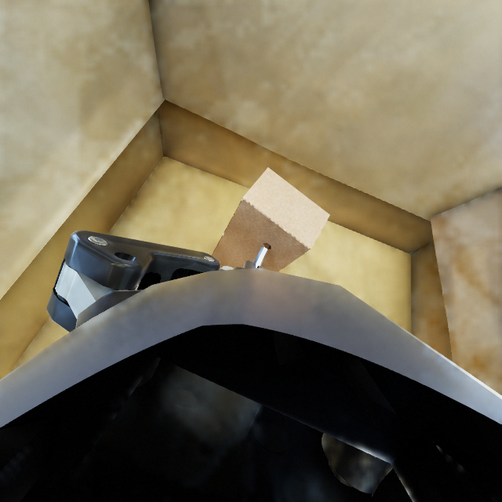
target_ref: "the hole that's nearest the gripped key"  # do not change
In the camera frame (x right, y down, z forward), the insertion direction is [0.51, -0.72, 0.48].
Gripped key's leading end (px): [264, 248]
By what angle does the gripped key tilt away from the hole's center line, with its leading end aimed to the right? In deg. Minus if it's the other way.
-7
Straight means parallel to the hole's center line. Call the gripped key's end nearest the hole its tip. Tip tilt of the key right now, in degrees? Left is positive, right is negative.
+7°
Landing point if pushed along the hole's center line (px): [267, 244]
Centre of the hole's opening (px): [267, 246]
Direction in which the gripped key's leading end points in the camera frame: [0.43, -0.84, 0.35]
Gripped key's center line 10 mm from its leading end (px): [258, 261]
